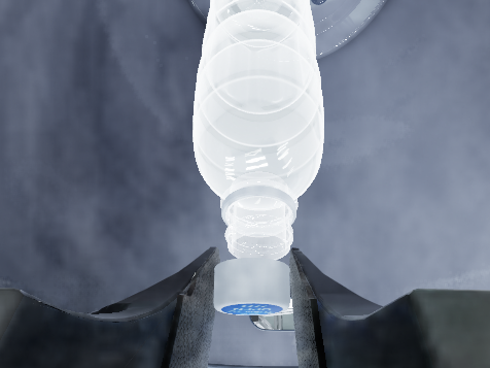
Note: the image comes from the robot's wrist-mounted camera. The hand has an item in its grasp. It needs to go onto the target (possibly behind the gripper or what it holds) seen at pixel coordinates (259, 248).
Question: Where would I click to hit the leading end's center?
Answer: (252, 270)
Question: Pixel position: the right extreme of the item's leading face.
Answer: (289, 269)
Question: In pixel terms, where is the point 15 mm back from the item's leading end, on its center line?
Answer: (252, 306)
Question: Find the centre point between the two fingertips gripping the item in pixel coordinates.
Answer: (252, 242)
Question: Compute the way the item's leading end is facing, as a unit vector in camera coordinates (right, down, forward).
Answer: [-0.02, -0.94, 0.34]
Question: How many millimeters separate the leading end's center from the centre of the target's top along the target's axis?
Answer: 5 mm
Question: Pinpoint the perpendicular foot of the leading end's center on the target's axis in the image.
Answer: (259, 259)
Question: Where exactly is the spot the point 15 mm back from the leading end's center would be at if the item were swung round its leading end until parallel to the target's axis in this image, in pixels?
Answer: (252, 304)
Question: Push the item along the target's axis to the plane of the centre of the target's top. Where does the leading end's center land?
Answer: (252, 259)
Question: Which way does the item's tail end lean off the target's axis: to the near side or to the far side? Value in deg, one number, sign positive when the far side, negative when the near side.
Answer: 8
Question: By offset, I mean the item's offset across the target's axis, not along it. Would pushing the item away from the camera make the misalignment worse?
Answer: Yes
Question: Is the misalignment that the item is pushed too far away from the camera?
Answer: Yes
